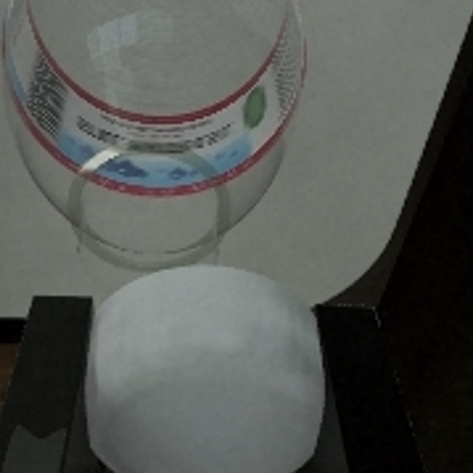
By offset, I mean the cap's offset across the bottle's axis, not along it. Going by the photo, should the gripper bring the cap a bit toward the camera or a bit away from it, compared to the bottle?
A bit away from the camera, 11.4 mm.
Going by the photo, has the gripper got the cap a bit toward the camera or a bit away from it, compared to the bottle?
A bit toward the camera, 11.4 mm.
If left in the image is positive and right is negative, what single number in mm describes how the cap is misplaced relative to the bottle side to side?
-7.8 mm
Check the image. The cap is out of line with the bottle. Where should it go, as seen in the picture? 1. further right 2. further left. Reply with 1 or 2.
2
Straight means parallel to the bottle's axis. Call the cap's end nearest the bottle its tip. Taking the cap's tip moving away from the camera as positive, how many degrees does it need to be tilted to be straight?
-3°
